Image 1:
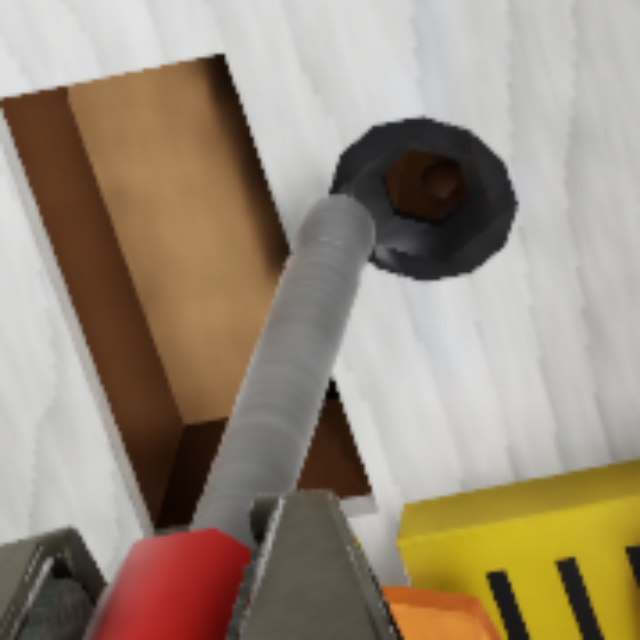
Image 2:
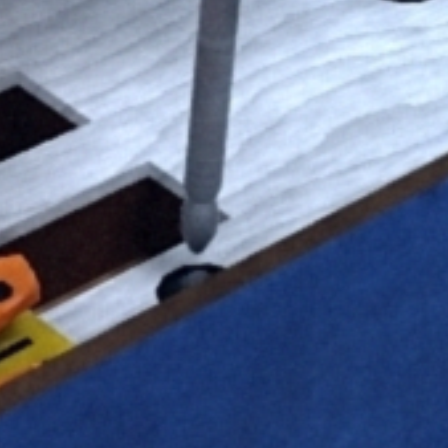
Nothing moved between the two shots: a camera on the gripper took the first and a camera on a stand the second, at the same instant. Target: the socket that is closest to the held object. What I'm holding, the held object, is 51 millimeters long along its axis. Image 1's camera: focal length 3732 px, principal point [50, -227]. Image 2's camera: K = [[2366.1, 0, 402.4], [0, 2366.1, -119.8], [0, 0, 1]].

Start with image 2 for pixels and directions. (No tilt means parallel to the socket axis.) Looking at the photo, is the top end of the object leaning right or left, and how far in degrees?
Right, 2°
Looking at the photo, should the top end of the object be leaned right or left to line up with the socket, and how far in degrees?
Left, 2°
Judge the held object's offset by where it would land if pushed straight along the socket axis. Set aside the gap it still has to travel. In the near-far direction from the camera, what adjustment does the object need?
Move it nearer the camera.
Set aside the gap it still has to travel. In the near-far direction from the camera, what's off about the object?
It's too far from the camera.
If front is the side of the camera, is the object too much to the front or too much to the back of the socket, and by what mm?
Too much to the back, 4 mm.
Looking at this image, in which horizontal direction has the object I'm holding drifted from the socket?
To the left.
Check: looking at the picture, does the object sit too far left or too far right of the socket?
Too far left
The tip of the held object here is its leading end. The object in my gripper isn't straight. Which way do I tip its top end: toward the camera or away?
Toward the camera.
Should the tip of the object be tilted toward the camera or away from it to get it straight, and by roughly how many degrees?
Away from the camera, 3°
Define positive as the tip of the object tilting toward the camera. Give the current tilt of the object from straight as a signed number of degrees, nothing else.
3
